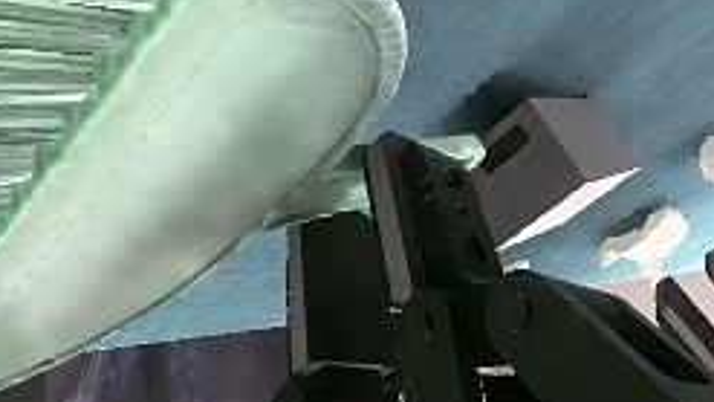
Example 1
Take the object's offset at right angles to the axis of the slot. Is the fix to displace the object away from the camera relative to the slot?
Yes
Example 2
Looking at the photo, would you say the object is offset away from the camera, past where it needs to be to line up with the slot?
No
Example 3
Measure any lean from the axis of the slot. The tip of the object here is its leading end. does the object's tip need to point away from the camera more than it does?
no
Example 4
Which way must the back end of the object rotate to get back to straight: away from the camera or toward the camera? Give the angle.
Away from the camera, 3.5°
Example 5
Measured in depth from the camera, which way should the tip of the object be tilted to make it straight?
Toward the camera
